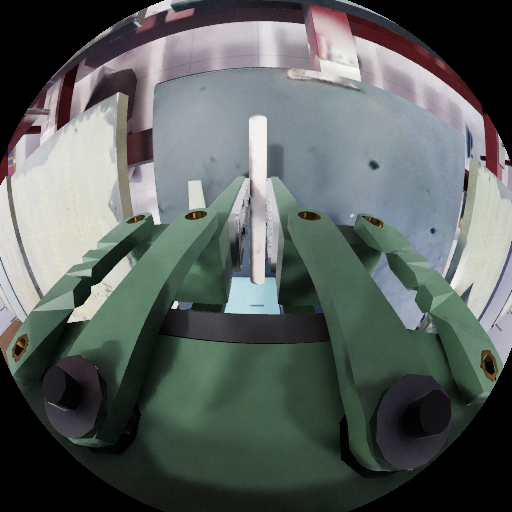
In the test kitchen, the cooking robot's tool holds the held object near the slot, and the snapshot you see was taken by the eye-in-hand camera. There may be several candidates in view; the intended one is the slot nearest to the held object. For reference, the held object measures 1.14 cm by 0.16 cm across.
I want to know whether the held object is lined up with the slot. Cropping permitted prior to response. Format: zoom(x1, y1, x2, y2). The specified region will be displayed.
zoom(200, 220, 300, 320)
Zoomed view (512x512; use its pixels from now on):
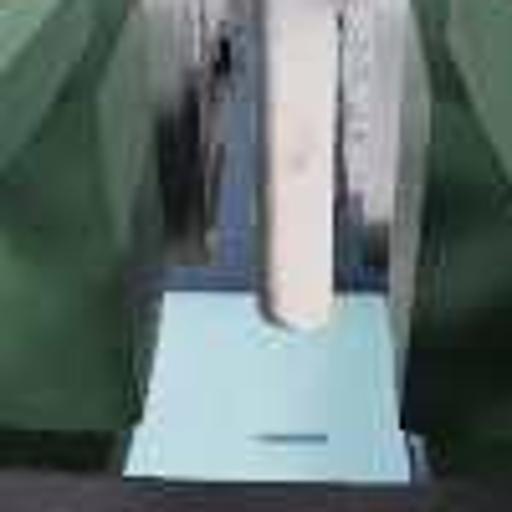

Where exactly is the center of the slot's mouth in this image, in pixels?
(290, 438)

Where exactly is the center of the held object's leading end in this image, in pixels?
(293, 329)

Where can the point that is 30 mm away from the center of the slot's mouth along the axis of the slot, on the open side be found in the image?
(289, 292)

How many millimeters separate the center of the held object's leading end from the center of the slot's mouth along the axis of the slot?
25.2 mm

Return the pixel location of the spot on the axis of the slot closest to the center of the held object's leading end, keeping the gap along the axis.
(289, 317)

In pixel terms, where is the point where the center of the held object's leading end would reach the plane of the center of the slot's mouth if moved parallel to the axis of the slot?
(293, 450)

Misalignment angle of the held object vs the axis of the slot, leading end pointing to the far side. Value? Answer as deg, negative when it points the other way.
0

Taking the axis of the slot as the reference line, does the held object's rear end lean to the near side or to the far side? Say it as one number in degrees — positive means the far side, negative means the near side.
0

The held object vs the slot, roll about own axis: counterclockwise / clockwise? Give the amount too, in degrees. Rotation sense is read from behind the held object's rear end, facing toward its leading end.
Hard to tell from this view: somewhere between 16° clockwise and 12° counterclockwise. I'd look again from closer, or from another side.

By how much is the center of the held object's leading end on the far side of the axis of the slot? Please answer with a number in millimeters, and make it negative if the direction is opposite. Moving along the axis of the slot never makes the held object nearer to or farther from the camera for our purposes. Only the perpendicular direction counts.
-3.4
